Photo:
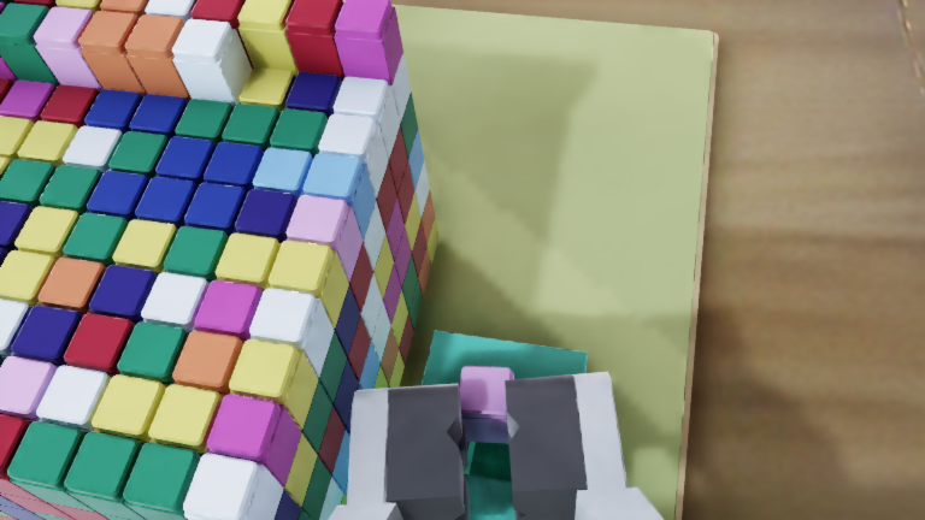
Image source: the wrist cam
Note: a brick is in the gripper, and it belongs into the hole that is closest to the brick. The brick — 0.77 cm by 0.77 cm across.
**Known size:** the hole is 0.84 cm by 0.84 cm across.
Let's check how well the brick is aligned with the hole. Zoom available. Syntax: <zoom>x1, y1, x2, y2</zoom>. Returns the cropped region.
<zoom>400, 340, 580, 520</zoom>
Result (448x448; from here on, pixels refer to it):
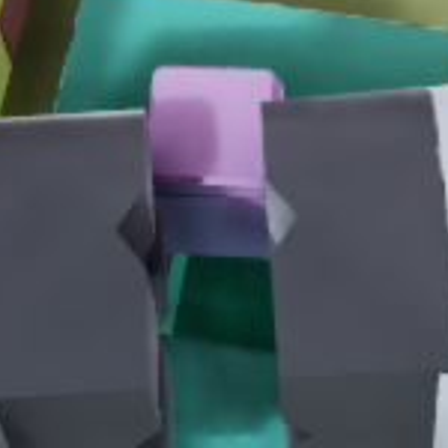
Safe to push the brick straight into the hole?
Not yet. Twist the brick 7 deg clockwise, as seen from its back end. Move the brick 3.0 mm towards the camera. Then slide it straight in.
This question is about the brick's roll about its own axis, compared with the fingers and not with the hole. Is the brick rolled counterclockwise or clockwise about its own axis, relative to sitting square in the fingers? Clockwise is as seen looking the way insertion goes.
clockwise
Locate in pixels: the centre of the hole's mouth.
(233, 281)
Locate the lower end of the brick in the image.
(222, 198)
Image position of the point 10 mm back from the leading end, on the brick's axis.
(212, 132)
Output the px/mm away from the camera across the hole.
15.0
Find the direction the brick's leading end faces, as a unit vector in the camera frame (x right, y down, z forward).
[0.08, 0.54, 0.84]
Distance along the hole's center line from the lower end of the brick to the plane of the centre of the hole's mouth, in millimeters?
7.0 mm
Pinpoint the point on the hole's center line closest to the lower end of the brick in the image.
(227, 243)
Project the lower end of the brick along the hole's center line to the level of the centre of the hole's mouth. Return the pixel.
(228, 237)
